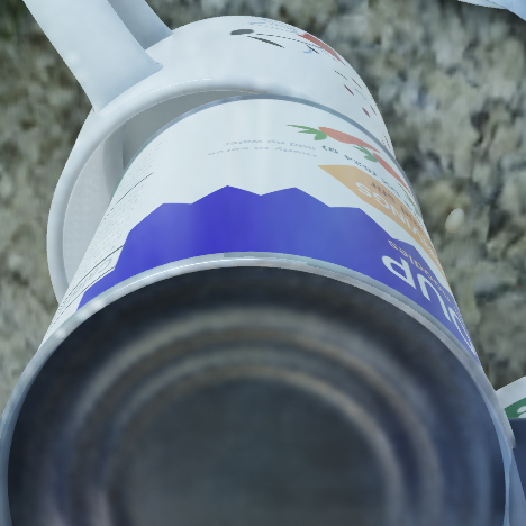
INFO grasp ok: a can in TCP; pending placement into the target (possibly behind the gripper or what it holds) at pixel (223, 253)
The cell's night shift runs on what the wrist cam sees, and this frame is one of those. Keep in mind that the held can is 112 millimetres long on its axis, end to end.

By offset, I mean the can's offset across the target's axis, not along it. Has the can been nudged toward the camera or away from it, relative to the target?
Toward it
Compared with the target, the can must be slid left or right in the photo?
Left
